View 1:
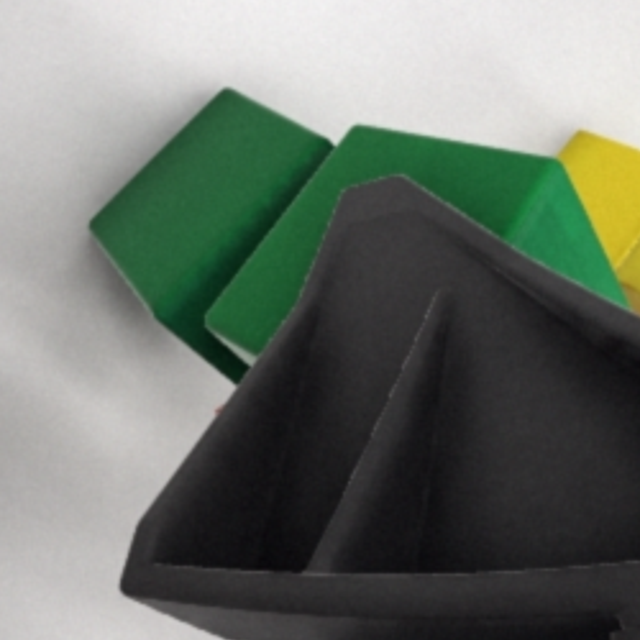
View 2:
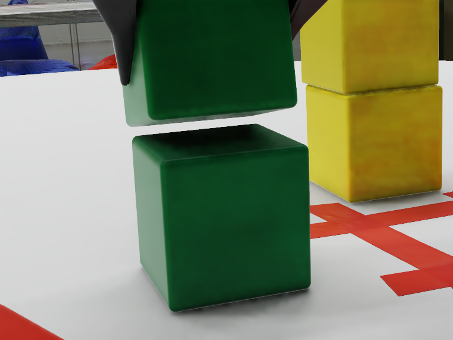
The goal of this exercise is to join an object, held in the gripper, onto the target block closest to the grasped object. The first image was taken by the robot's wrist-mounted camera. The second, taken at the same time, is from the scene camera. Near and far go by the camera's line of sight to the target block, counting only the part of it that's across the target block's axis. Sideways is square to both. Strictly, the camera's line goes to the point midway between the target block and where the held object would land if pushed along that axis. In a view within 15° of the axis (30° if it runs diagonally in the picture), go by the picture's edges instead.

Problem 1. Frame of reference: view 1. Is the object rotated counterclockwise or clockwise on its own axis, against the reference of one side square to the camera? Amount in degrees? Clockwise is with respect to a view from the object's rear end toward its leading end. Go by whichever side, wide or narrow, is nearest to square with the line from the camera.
clockwise, 19.9°

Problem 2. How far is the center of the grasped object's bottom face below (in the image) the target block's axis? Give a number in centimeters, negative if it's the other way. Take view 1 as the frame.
-0.55

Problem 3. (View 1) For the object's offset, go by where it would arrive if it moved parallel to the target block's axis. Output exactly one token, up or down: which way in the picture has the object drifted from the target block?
up

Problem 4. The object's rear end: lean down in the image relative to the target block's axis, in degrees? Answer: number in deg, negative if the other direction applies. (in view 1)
-11.7

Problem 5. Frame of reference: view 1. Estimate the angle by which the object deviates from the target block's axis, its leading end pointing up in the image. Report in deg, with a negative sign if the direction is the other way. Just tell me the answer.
-11.7

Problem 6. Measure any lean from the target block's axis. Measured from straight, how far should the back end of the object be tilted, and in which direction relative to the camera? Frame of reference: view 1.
1.9°, toward the camera

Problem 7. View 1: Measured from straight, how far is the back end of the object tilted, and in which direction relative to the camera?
1.9°, away from the camera

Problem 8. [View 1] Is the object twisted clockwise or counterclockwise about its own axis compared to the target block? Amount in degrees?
clockwise, 0.8°
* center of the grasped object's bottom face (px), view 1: (342, 289)
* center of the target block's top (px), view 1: (310, 297)
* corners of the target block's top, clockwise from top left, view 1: (329, 138), (437, 276), (293, 431), (154, 317)
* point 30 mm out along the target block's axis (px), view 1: (391, 364)
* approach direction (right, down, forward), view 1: [-0.52, -0.25, 0.82]
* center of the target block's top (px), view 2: (215, 139)
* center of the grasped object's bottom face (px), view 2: (207, 118)
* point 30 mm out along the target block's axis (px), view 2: (210, 50)
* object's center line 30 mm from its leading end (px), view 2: (199, 31)
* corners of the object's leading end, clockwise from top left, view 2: (126, 128), (150, 120), (300, 107), (253, 116)
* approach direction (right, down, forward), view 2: [0.05, 0.97, 0.23]
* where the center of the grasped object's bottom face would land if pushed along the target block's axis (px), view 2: (208, 136)
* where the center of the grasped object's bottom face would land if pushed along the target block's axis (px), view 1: (326, 276)

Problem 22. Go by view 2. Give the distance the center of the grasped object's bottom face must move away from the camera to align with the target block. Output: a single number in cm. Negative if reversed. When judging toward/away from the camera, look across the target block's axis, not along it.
-0.51
